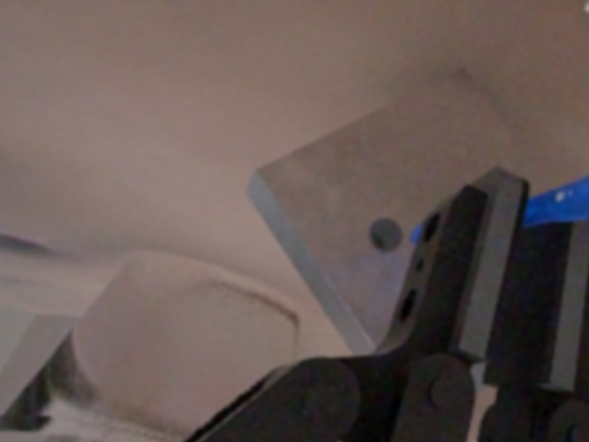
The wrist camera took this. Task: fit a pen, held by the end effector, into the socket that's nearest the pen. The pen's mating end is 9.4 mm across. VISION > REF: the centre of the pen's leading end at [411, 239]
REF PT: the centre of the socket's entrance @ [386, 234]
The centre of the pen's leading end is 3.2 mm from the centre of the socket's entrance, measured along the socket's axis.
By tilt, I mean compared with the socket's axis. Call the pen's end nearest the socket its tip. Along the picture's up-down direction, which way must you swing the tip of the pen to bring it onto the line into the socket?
Downward

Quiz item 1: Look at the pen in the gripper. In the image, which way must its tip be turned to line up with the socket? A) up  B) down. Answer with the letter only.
B

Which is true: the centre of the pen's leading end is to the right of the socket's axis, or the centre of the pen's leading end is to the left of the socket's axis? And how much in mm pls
right, 8.1 mm

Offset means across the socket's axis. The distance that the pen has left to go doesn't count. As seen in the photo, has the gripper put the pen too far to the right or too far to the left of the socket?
It has put it too far to the right.
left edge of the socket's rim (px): [369, 232]
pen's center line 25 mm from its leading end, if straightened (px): [442, 218]
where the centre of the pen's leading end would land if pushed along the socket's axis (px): [408, 241]
